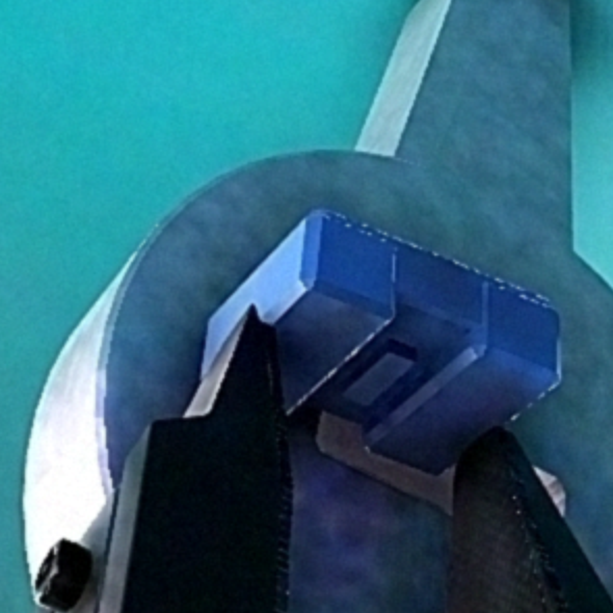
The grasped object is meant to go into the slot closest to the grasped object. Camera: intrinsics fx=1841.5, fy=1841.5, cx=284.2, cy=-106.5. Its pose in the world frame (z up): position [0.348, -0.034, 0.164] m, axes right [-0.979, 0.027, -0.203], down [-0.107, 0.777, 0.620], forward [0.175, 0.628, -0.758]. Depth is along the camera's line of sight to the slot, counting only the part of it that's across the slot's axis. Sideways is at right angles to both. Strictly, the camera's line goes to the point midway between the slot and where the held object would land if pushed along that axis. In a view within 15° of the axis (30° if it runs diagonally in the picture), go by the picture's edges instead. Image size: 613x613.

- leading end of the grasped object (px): (323, 397)
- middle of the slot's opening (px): (444, 465)
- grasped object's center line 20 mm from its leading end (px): (419, 309)
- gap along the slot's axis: 1.0 mm
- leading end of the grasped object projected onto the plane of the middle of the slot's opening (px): (319, 401)

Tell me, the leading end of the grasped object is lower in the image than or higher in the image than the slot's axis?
higher

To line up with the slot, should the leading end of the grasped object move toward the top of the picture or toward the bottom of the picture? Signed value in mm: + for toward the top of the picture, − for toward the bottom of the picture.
-13.8

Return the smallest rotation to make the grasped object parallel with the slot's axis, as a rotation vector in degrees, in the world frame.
[1, 0, 1]

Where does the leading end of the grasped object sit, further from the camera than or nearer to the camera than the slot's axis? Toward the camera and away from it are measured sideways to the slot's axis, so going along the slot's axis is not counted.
nearer

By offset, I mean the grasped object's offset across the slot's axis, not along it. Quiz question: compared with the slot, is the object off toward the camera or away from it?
Toward it

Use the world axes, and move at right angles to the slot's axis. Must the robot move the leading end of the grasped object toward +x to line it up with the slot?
no

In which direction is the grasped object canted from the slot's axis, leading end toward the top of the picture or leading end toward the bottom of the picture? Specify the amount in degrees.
up, 1°

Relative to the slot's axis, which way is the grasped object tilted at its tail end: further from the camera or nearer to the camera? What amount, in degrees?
0°

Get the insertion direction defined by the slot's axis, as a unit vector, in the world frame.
[0.48, 0.88, 0.00]

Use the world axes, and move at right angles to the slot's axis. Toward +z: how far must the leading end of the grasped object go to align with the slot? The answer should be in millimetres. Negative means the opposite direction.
0.3

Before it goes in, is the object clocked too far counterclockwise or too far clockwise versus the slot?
counterclockwise

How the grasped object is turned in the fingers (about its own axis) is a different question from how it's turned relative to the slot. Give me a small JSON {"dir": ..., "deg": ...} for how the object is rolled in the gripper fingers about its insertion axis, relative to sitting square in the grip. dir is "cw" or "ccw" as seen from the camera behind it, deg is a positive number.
{"dir": "ccw", "deg": 7}
